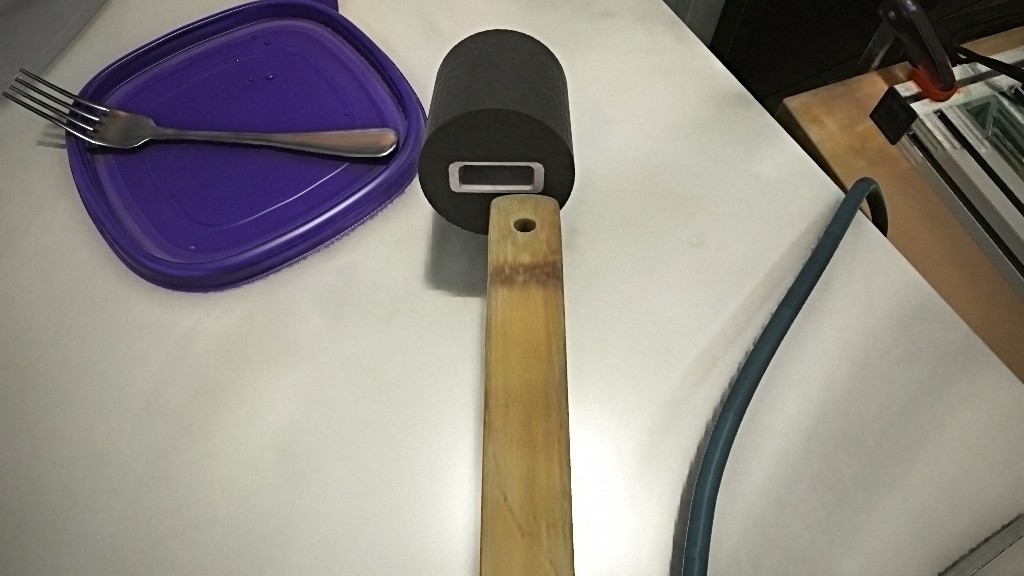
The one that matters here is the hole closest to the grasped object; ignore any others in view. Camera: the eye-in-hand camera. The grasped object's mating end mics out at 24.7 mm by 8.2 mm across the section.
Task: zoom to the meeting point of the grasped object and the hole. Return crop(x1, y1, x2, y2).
crop(390, 120, 690, 420)
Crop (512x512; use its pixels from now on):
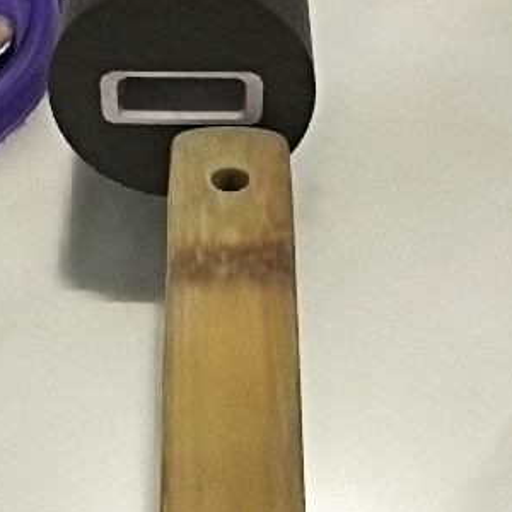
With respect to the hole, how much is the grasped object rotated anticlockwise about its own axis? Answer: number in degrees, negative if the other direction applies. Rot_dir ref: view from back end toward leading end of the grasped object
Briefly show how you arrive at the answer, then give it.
Across its leading end, its midline runs from [189, 137] to [269, 138]
Matched to the hole, that would run from [189, 137] to [269, 138]
So it's rolled about 0°
=> 0
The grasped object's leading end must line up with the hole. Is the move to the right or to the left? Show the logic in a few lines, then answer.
Leading end at [229, 137], hole at [181, 98]
Gap along the axis ≈ 3.3 mm
Pushed straight in, it lands at [229, 128]
Its miss has a component of 48.4 px to the right
Scale that way ≈ 4.68 px/mm
Offset = 48.4 / 4.68 = 10.3 mm
=> Left
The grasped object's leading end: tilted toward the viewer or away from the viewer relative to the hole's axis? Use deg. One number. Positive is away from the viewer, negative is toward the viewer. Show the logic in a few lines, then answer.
Leading end at [229, 137]
50 mm back along its center line: [230, 303]
If it were straight, that would be at [228, 307]
The difference has a component of 3.6 px toward the viewer
At about 3.8 px/mm, that's 3.6 / 3.8 = 0.9 mm
Its back end leans asin(0.9 / 50) = 1° that way, so its leading end points away from the viewer
=> 1
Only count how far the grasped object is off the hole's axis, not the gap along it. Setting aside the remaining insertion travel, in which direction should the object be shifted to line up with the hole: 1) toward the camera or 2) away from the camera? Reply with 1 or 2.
1
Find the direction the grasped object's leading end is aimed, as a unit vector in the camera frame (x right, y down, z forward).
[0.01, -0.70, 0.71]
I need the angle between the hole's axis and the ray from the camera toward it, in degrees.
36
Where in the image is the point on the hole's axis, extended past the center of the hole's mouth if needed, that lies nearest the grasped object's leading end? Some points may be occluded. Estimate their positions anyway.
[181, 108]
